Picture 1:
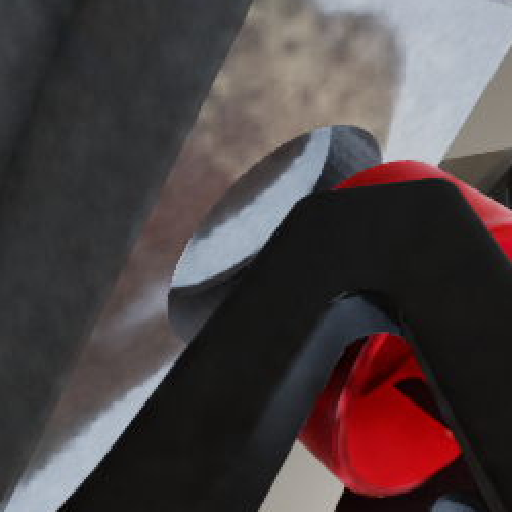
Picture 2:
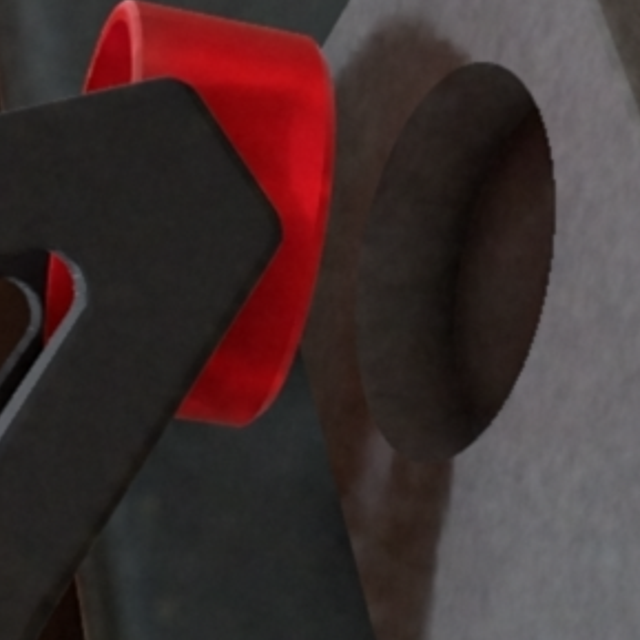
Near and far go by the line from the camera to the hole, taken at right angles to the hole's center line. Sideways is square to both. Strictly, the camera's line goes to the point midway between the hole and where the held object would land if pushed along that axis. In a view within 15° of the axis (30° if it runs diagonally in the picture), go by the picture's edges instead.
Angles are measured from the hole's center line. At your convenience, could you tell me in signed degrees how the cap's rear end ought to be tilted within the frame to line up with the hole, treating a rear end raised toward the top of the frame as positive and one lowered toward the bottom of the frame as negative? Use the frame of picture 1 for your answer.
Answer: -4°

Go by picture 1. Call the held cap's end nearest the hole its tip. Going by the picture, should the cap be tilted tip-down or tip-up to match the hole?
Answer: tip-up

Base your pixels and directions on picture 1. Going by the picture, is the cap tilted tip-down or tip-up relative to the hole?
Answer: tip-down

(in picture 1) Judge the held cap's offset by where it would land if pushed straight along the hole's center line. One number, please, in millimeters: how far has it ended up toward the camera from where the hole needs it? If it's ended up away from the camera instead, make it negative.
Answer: +4.3 mm

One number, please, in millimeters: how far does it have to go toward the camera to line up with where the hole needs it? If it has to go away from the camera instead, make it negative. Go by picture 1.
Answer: -4.3 mm

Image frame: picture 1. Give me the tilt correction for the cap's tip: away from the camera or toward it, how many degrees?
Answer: Toward the camera, 12°

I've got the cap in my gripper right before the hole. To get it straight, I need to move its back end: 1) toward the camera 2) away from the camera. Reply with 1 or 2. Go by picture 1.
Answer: 2

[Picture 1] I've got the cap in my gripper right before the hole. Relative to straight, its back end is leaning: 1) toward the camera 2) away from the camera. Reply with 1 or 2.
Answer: 1

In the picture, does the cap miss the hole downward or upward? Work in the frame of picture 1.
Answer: It misses upward in the picture.

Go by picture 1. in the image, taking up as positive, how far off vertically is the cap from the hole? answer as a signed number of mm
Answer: +1.6 mm
